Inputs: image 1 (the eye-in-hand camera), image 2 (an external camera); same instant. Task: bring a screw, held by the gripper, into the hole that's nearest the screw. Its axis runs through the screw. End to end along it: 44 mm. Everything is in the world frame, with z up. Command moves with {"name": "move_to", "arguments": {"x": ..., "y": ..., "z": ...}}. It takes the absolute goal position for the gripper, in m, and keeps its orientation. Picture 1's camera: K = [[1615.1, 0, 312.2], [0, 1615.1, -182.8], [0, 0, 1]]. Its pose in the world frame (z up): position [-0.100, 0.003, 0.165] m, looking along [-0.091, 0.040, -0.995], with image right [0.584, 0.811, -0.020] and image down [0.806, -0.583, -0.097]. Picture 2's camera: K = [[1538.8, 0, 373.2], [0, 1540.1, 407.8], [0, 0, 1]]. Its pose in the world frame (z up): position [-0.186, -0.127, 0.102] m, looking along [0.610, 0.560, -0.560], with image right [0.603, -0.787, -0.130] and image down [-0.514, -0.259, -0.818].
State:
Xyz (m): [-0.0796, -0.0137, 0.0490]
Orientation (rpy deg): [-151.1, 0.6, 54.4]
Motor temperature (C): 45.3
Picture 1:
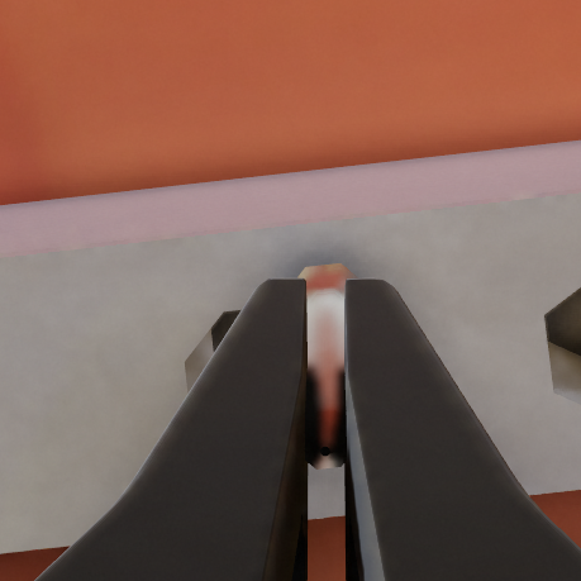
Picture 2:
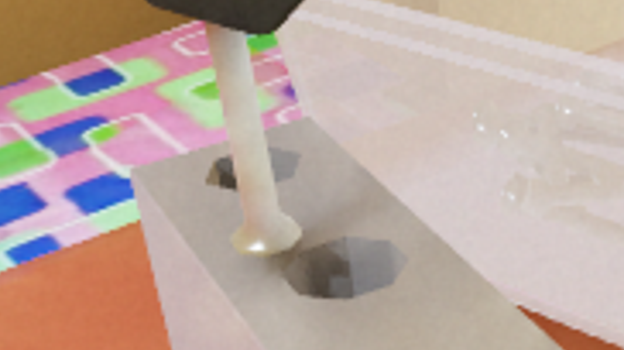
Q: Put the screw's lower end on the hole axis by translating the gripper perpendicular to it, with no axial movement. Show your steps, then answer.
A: Now at [-0.0796, -0.0137, 0.0490]
Move by [0.0025, -0.0089, 0.0000]
x: -0.0796 + 0.0025 = -0.0771
y: -0.0137 - 0.0089 = -0.0226
z: 0.0490 + 0.0000 = 0.0490
So: {"name": "move_to", "arguments": {"x": -0.0771, "y": -0.0226, "z": 0.0490}}
